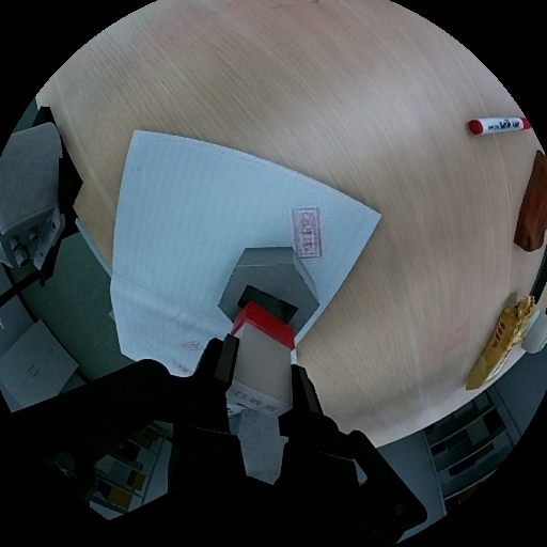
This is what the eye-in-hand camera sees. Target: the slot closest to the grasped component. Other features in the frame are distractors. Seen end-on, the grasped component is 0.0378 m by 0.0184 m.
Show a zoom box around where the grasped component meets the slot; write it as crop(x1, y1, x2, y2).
crop(180, 200, 410, 430)
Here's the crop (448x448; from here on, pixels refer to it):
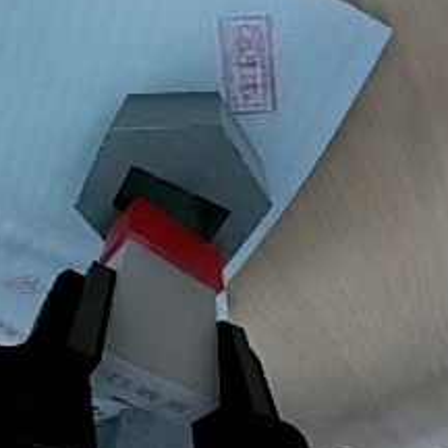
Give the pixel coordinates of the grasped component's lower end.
(165, 241)
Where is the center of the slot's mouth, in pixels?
(170, 209)
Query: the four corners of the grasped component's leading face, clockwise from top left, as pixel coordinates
(137, 195), (222, 252), (190, 281), (108, 229)
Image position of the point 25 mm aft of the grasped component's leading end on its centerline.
(160, 287)
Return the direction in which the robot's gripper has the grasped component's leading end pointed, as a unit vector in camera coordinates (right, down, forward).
[0.03, -0.36, 0.93]
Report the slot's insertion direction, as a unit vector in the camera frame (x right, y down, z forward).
[0.06, -0.44, 0.90]
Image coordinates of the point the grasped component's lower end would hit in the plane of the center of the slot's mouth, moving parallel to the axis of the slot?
(166, 235)
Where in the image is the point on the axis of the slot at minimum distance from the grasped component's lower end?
(170, 214)
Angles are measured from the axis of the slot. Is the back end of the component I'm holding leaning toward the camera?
Yes.
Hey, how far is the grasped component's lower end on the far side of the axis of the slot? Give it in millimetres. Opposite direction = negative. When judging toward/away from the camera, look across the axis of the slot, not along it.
12
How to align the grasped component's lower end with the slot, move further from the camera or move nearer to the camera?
Nearer
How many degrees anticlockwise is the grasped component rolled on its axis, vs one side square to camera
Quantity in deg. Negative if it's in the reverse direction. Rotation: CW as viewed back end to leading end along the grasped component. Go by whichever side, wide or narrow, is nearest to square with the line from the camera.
-32
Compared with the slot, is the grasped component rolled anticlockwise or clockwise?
Clockwise
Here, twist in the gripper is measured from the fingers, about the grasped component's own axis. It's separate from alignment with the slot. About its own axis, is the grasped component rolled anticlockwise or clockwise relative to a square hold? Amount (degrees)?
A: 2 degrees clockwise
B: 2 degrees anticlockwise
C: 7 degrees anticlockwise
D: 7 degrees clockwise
D
